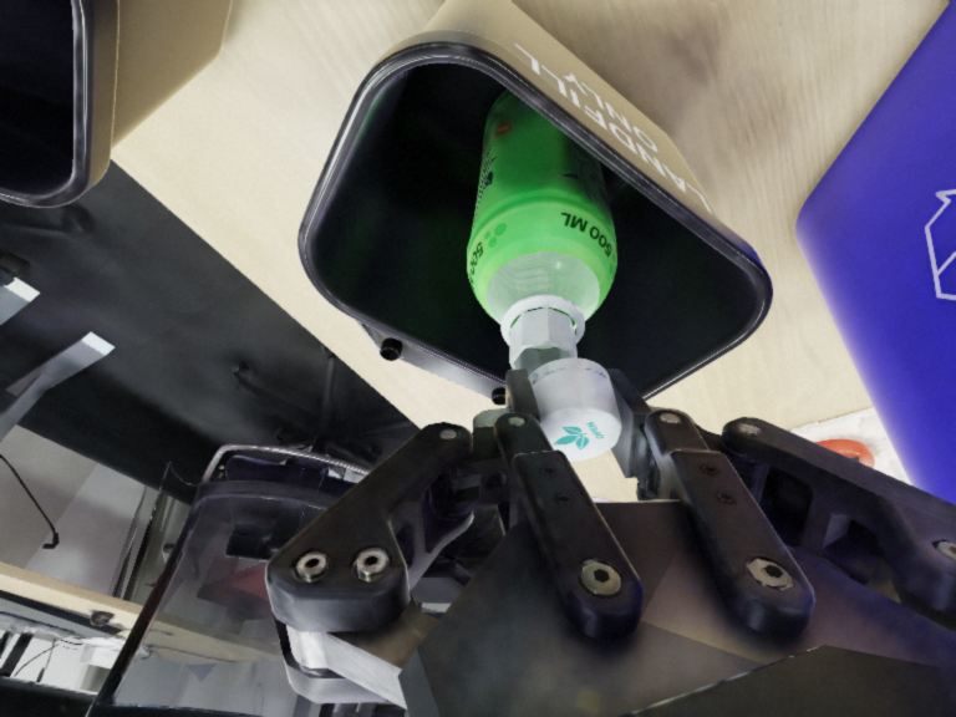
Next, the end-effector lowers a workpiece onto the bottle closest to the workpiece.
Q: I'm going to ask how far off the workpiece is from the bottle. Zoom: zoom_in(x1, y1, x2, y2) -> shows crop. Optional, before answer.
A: zoom_in(440, 310, 660, 530)
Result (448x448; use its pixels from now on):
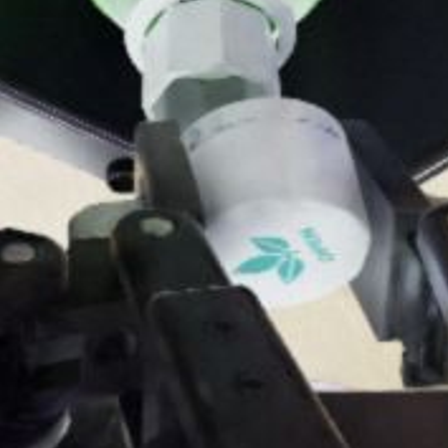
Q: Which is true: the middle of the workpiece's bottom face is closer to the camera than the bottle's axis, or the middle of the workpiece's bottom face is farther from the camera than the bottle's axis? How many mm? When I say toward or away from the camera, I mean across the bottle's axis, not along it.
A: farther, 1.8 mm
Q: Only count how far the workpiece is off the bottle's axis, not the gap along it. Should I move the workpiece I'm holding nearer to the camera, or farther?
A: I should move it nearer.
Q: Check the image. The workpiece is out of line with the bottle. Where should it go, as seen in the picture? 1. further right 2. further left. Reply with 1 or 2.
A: 2
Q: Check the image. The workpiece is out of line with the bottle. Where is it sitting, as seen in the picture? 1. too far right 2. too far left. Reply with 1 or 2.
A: 1
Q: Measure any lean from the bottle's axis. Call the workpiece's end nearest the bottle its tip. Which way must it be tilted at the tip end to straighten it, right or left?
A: right
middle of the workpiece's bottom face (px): [257, 157]
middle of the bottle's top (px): [212, 111]
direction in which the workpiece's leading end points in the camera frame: [-0.02, -0.71, 0.70]
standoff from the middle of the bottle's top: 9.1 mm
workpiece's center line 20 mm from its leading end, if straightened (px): [264, 257]
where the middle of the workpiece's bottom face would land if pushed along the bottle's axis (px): [254, 116]
